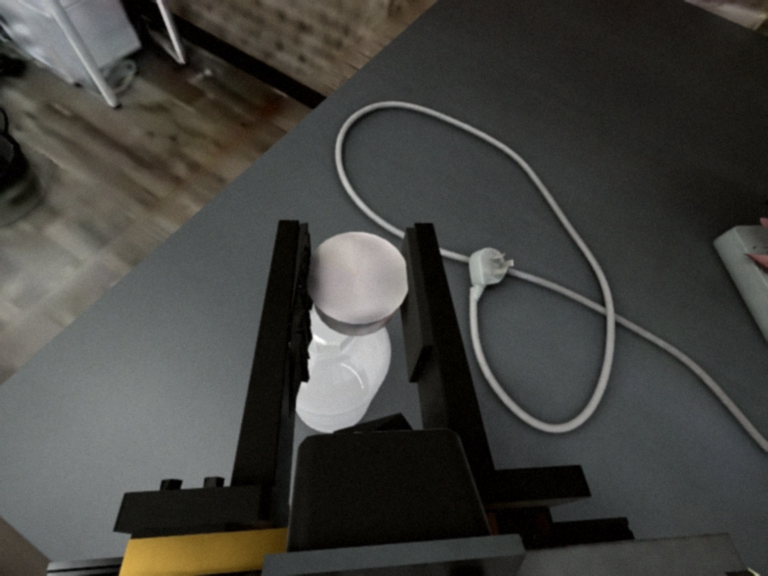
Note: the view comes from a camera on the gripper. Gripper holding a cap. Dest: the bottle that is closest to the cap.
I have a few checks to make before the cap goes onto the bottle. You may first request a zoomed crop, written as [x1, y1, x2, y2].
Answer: [260, 240, 440, 420]
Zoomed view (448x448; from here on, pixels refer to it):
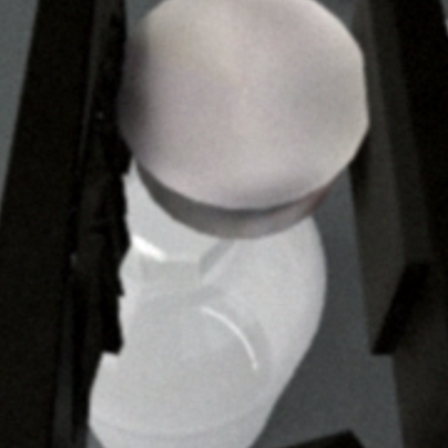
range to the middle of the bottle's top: 16.9 cm
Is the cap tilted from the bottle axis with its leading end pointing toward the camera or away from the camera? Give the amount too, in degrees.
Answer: toward, 0.6°
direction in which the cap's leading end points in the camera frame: [-0.11, 0.44, 0.89]
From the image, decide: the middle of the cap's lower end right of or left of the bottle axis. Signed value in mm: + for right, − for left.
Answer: 11.0
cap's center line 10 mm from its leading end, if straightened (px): (242, 110)
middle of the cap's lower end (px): (239, 139)
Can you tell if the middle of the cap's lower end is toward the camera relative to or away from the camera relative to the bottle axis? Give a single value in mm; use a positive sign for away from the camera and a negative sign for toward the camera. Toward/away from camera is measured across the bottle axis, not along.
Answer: -3.2
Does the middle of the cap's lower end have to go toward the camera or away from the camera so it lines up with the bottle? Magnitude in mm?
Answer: away, 3.2 mm
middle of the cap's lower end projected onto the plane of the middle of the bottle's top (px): (230, 212)
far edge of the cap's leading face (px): (239, 48)
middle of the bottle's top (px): (170, 194)
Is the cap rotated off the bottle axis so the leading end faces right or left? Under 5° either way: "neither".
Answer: neither
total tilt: 0.7°
